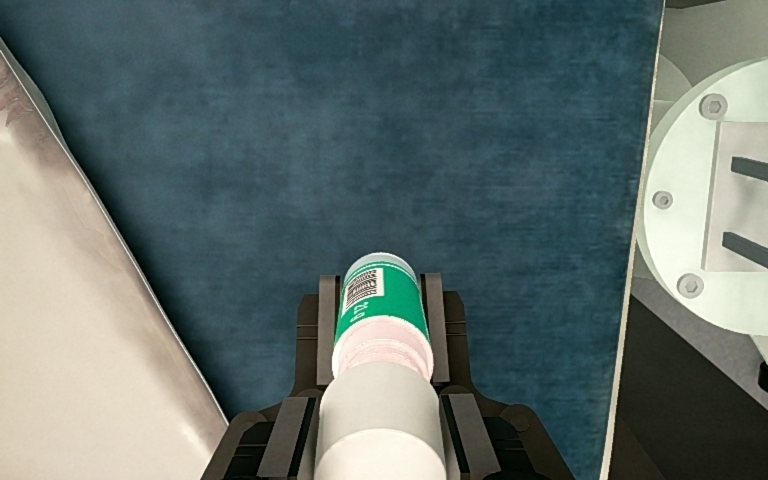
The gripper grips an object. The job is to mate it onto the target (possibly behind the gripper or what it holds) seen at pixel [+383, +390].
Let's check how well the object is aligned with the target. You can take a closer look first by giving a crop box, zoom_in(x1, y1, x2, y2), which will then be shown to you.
zoom_in(270, 280, 470, 480)
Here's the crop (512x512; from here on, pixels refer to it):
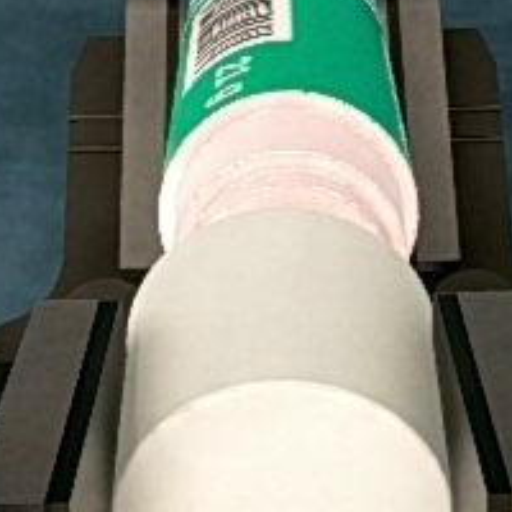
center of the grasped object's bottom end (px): (281, 340)
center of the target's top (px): (290, 282)
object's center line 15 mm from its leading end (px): (282, 451)
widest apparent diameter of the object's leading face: 309 px
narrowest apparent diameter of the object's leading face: 261 px
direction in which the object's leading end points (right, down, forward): [-0.01, -0.37, 0.93]
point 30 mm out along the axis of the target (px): (298, 445)
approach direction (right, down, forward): [-0.02, -0.22, 0.98]
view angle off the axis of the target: 24°
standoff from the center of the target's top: 12.4 mm
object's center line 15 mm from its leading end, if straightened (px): (285, 425)
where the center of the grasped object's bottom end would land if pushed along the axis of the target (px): (279, 280)

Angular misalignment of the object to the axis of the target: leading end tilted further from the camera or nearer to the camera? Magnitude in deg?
9° nearer

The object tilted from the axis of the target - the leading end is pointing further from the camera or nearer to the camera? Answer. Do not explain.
nearer

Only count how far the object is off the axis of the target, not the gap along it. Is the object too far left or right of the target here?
left

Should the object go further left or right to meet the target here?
right
